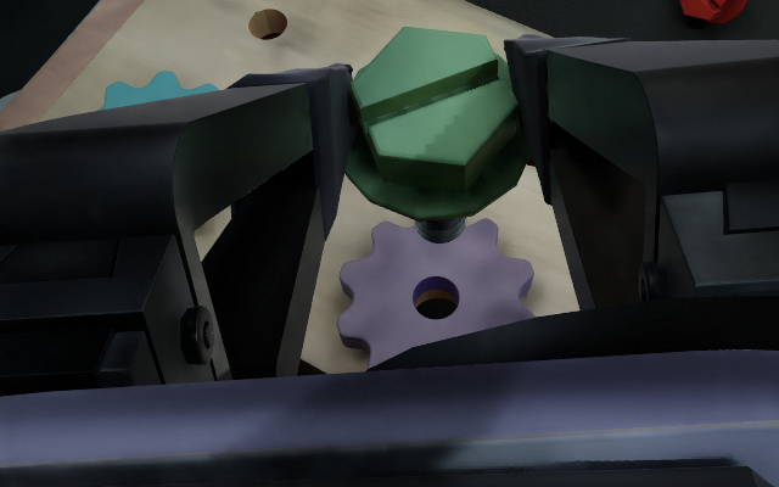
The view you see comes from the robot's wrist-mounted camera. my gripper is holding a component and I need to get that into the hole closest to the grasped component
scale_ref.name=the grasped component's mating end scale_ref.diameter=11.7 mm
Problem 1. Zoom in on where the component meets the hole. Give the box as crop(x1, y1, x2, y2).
crop(280, 80, 600, 400)
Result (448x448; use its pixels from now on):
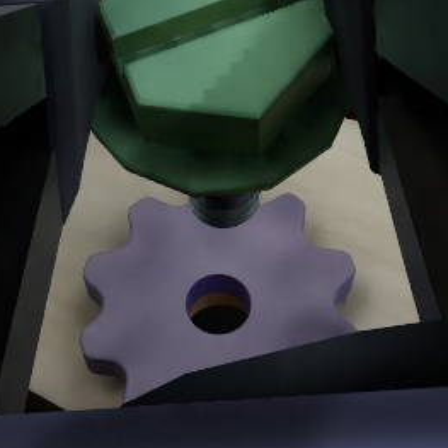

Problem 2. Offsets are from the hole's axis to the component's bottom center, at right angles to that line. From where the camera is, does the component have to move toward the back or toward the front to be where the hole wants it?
front

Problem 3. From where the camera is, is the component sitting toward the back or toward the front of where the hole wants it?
back

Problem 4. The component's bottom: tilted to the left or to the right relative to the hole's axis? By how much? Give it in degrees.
1.1° right

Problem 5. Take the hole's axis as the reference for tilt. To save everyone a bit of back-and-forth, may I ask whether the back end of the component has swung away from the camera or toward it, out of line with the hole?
Toward

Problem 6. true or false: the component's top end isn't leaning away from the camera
true
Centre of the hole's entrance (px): (218, 303)
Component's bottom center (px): (222, 197)
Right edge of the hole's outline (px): (251, 303)
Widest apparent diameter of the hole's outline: 65 px
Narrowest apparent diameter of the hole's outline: 60 px
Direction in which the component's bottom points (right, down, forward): [0.08, 0.33, 0.94]
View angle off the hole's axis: 22.2°
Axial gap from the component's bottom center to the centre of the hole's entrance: 34.8 mm
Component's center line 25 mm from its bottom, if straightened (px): (220, 116)
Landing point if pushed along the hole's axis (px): (223, 283)
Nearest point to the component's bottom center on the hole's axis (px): (216, 220)
